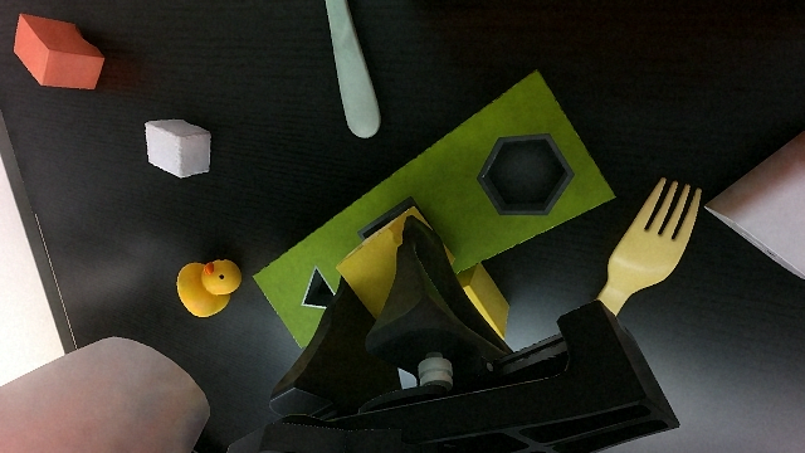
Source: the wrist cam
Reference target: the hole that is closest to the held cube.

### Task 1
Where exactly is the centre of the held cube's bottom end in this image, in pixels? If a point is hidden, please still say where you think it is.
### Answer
(409, 248)
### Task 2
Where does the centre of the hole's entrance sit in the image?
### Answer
(403, 246)
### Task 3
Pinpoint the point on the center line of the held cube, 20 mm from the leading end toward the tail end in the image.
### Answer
(396, 265)
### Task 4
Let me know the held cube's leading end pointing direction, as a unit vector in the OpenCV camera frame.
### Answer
[0.30, -0.32, 0.90]
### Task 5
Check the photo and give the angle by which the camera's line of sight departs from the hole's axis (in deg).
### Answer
30°
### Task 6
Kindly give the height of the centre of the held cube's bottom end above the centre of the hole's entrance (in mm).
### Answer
3.1 mm
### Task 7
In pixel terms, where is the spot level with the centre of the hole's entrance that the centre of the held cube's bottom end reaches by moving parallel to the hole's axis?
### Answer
(411, 246)
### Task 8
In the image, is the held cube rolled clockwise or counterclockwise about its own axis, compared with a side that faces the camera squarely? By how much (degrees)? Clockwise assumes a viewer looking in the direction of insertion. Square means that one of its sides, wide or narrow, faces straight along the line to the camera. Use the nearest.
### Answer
clockwise, 18°
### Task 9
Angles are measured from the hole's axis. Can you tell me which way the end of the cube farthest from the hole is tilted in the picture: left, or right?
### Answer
Right
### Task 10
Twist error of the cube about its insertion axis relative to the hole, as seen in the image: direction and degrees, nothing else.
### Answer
counterclockwise 2°
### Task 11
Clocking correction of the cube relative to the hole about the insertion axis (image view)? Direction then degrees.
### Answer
CW 2 deg
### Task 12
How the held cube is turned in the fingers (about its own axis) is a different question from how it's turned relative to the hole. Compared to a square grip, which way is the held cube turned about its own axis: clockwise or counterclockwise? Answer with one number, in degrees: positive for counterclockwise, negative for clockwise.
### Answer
-2
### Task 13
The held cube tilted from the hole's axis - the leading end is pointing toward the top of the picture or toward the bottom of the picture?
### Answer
up
